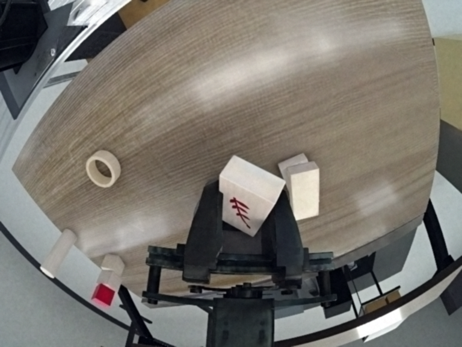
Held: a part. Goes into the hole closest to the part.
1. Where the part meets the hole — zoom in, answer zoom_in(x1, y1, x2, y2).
zoom_in(180, 150, 280, 250)
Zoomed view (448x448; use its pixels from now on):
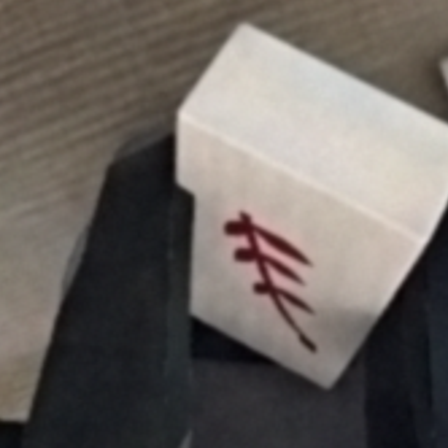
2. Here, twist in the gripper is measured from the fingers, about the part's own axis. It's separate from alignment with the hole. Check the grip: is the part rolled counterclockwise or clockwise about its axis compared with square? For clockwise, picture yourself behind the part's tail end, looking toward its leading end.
Clockwise
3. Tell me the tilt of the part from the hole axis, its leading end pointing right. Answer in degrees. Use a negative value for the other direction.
0
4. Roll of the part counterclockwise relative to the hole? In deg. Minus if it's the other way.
-27
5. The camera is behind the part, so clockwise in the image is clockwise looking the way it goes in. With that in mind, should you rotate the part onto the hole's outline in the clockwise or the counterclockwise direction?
Rotate it in the counterclockwise direction.
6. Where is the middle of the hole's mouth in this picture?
(259, 310)
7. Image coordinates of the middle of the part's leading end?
(271, 312)
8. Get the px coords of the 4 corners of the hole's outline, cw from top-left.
(163, 253), (356, 266), (357, 368), (154, 356)
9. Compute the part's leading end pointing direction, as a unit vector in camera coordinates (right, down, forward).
[-0.06, 0.52, 0.85]
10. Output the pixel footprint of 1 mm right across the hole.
6.1
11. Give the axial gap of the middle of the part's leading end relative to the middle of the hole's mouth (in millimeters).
1.7 mm
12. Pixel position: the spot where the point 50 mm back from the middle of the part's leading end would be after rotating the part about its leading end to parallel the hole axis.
(318, 166)
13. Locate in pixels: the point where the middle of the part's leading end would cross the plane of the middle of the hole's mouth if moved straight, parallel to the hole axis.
(270, 315)
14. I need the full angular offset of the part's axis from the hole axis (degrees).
1°
